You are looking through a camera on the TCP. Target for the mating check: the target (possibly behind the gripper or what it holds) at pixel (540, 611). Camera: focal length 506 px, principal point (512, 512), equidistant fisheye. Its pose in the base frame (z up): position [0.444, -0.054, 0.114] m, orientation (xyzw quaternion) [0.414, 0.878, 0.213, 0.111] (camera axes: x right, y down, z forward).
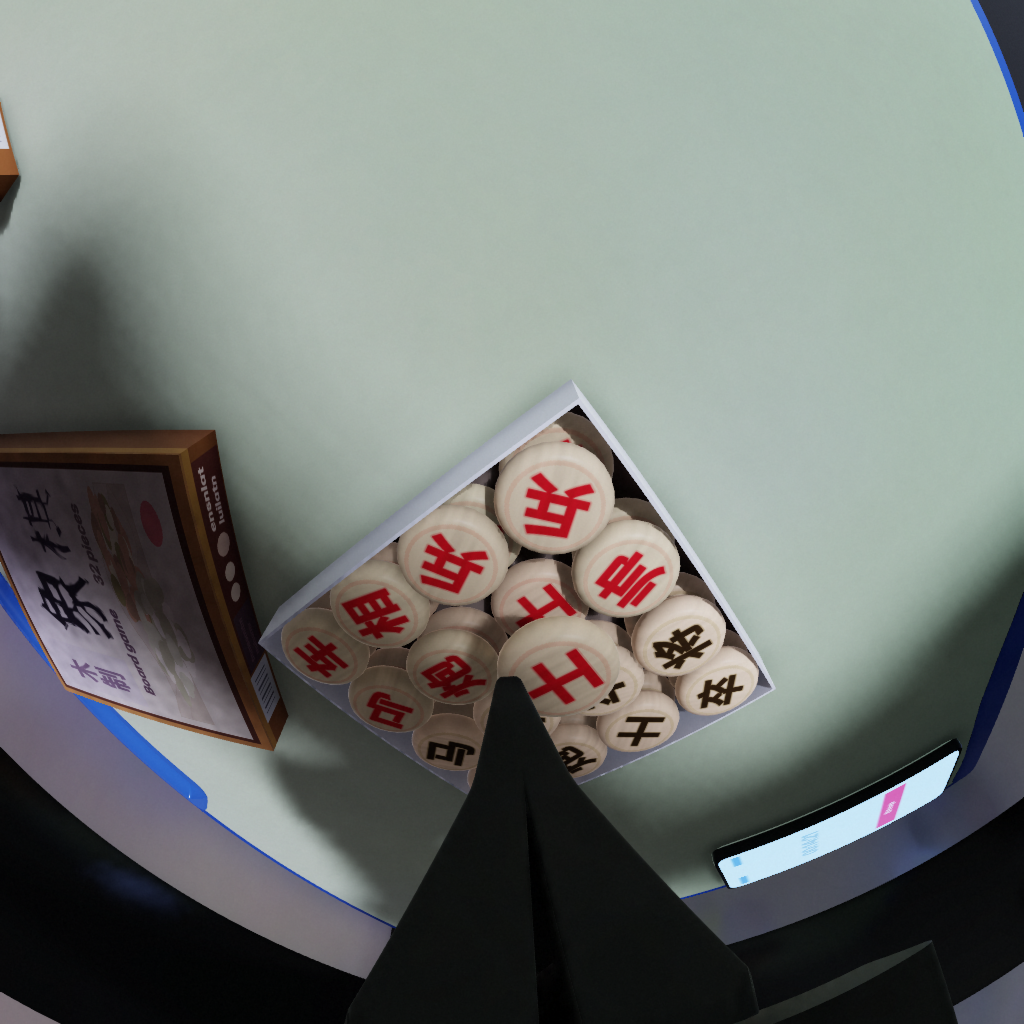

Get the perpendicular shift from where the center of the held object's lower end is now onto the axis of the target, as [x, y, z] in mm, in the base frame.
[5.8, 0.9, 0.0]
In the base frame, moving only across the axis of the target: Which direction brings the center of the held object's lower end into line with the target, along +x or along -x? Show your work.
Move right ≈ -3.4 mm, along [-0.70, 0.72, 0.00]
Move to the far side ≈ 4.8 mm, along [0.72, 0.70, 0.00]
x: -3.4 × -0.7 + 4.8 × 0.72 = 5.8 mm
=> +x
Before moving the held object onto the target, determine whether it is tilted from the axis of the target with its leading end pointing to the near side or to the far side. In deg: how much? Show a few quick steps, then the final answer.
Leading end at (557, 656)
10 mm back along its center line: (560, 687)
If it were straight, that would be at (559, 689)
The difference has a component of 1.7 px to the near side
At about 3.15 px/mm, that's 1.7 / 3.15 = 0.5 mm
Its rear end leans asin(0.5 / 10) = 3° that way, so its leading end points to the far side
=> far side, 3°
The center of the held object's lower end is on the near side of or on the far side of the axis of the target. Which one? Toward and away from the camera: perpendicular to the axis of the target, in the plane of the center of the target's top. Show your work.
Leading end at (557, 656), target at (540, 611)
Gap along the axis ≈ 22.4 mm
Pushed straight on, it lands at (552, 596)
Its miss has a component of 14.2 px to the near side
Scale that way ≈ 2.98 px/mm
Offset = 14.2 / 2.98 = 4.8 mm
=> near side
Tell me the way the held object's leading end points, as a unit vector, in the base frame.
[0.05, 0.02, -1.00]
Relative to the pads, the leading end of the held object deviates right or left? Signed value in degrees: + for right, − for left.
4
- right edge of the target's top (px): (587, 608)
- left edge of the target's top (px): (493, 614)
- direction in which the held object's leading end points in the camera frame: [0.00, -0.42, 0.91]
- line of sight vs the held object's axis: 41°
